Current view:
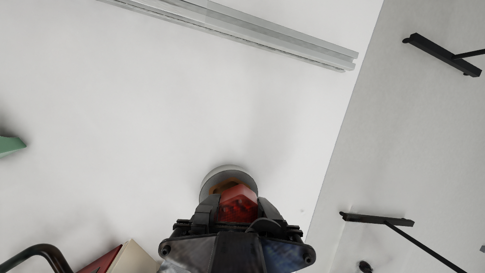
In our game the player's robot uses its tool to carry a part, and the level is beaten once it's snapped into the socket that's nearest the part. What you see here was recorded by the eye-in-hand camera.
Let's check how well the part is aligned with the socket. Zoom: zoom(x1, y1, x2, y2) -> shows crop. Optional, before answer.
zoom(180, 160, 280, 260)
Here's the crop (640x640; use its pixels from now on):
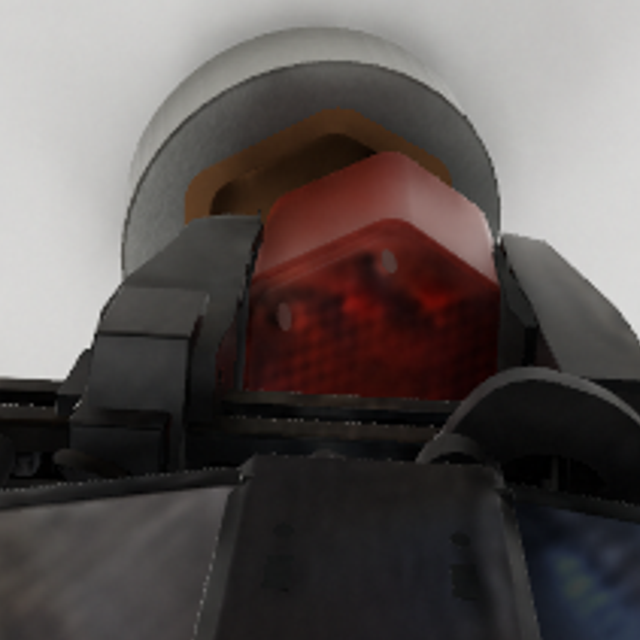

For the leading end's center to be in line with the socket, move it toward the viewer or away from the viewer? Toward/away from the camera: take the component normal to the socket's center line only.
Toward

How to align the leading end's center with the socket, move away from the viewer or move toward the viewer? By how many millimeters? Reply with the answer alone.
Toward, 3 mm

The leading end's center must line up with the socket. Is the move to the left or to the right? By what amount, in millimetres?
Left, 9 mm

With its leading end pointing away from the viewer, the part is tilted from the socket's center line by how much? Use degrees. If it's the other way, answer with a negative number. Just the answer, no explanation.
15.9

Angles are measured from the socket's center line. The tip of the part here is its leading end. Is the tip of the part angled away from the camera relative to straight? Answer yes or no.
yes

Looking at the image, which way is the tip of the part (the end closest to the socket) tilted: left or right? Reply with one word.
right

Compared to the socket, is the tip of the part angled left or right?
Right.

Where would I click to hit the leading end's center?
(375, 266)

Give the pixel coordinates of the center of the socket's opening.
(319, 242)

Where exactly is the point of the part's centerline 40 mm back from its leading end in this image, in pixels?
(374, 371)

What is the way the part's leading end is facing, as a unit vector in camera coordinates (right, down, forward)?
[-0.02, 0.04, 1.00]

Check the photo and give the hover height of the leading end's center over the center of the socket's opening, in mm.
9 mm

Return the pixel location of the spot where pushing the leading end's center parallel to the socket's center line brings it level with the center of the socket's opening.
(366, 238)

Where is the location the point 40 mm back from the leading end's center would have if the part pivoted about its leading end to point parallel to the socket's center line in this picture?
(429, 428)
